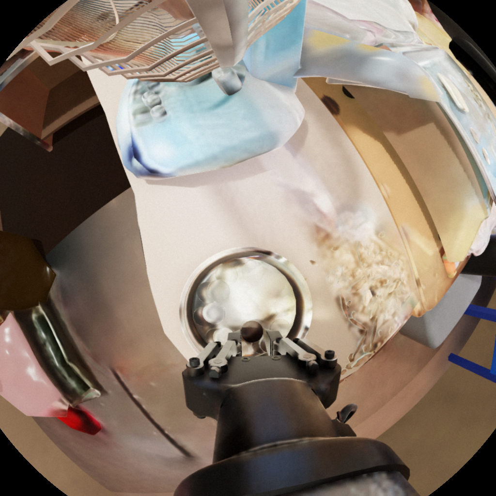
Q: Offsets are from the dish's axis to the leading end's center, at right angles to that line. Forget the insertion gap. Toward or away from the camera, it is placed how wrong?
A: Too far away from the camera
